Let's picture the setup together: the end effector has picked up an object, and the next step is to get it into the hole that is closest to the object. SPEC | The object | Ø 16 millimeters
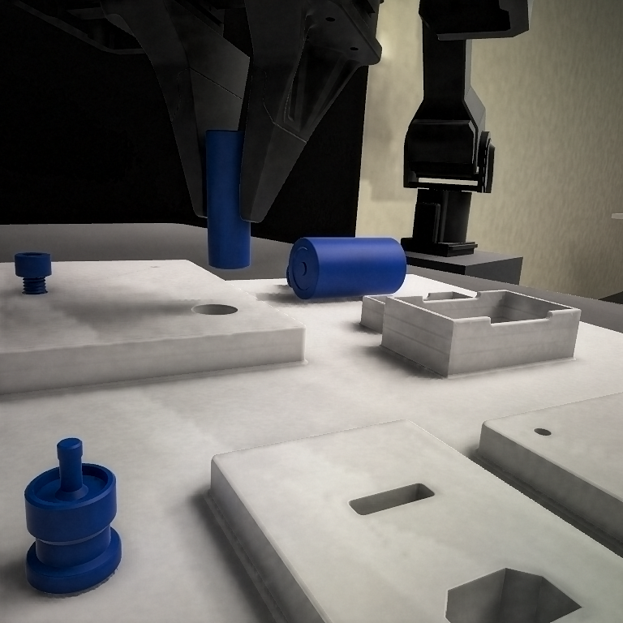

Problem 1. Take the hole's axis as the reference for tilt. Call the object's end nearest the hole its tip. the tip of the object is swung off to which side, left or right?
right
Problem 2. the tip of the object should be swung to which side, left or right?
left
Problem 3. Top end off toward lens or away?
toward
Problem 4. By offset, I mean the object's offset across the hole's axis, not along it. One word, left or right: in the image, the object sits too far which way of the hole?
right
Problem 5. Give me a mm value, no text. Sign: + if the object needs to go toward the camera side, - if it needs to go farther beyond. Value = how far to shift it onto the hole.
8.4
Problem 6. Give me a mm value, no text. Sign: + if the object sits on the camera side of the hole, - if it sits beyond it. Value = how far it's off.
-8.4
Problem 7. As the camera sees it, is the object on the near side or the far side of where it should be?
the far side
